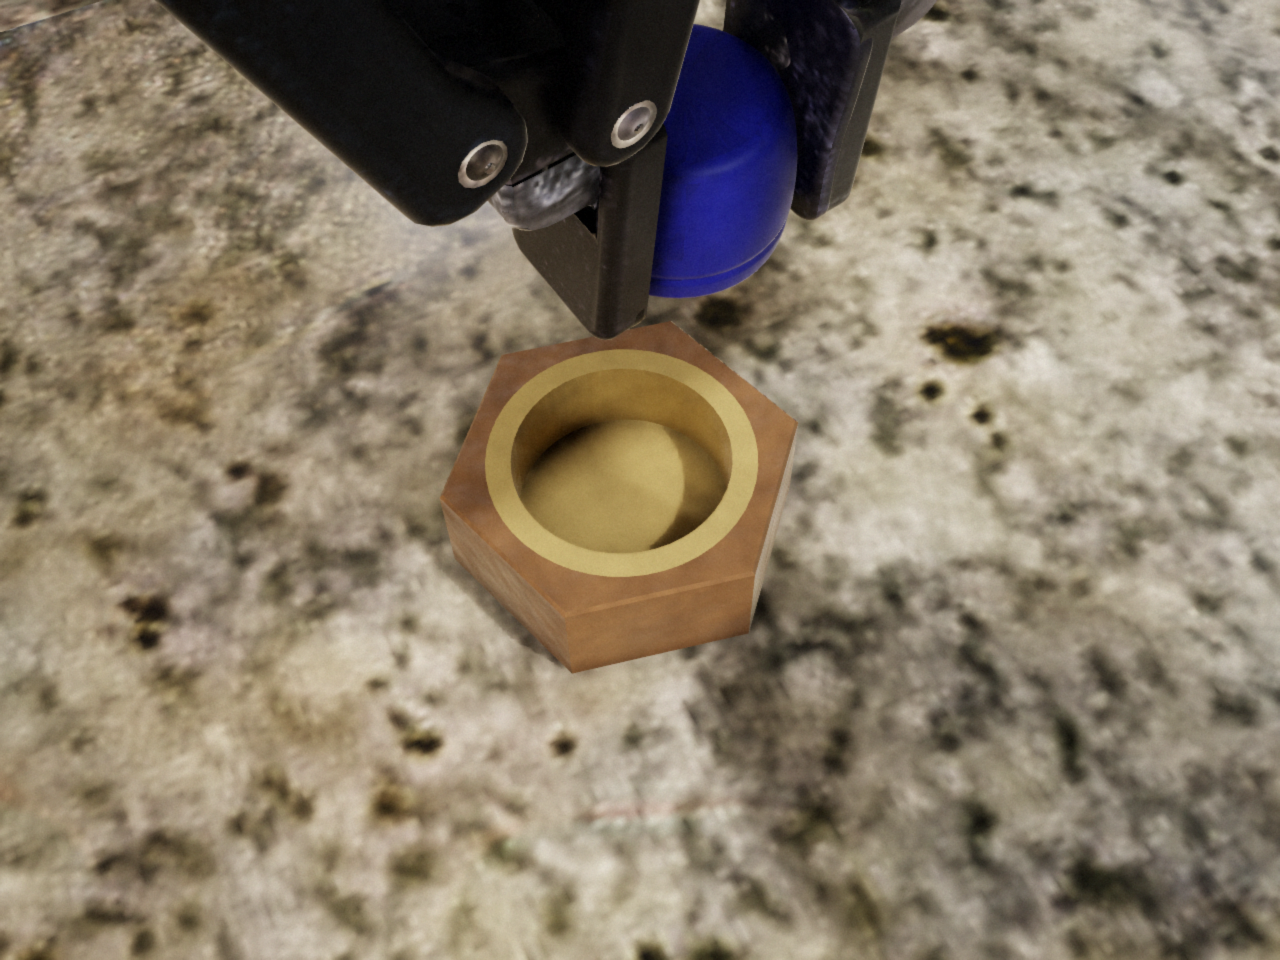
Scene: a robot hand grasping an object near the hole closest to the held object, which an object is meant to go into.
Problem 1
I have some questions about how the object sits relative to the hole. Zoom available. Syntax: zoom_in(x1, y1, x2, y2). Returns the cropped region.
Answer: zoom_in(280, 0, 1050, 770)
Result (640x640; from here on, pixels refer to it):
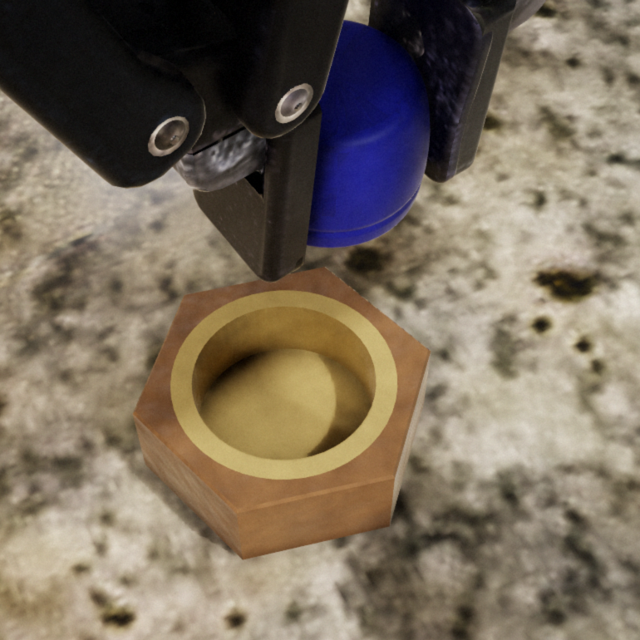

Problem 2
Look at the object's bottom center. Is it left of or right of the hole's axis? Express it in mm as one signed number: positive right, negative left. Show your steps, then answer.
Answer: Bottom at x=327, y=178, hole at x=283, y=380
Gap along the axis ≈ 30.8 mm
Pushed straight in, it lands at x=326, y=294
Its miss has a component of 43.9 px right
Scale that way ≈ 5.49 px/mm
Offset = 43.9 / 5.49 = 8.0 mm
Answer: 8.0

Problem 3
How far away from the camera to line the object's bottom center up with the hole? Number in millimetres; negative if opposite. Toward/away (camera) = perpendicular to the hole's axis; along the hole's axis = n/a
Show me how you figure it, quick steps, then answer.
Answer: Bottom at x=327, y=178, hole at x=283, y=380
Gap along the axis ≈ 30.8 mm
Pushed straight in, it lands at x=326, y=294
Its miss has a component of 84.9 px farther from the camera
Scale that way ≈ 4.45 px/mm
Offset = 84.9 / 4.45 = 19.1 mm
Answer: -19.1

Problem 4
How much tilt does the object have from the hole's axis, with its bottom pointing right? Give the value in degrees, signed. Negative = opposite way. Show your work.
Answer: Bottom at x=327, y=178
20 mm back along its center line: x=334, y=92
If it were straight, that would be at x=327, y=85
The difference has a component of 6.7 px right
At about 6.66 px/mm, that's 6.7 / 6.66 = 1.0 mm
Its rear end leans asin(1.0 / 20) = 3° that way, so its bottom points left
Answer: -3

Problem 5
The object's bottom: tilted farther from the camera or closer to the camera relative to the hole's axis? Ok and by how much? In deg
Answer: farther, 4°

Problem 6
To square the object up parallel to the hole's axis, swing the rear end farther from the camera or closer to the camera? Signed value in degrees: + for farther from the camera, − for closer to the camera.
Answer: 4

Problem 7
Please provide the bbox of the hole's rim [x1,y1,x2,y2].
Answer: [192, 306, 376, 459]

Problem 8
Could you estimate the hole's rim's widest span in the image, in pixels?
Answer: 184 px

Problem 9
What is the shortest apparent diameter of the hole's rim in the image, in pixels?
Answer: 153 px

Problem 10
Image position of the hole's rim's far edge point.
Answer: x=283, y=306

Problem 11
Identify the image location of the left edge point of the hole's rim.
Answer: x=191, y=381

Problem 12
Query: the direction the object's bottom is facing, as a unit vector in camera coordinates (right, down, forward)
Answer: [-0.04, 0.49, 0.87]

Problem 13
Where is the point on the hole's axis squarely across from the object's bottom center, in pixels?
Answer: x=278, y=270
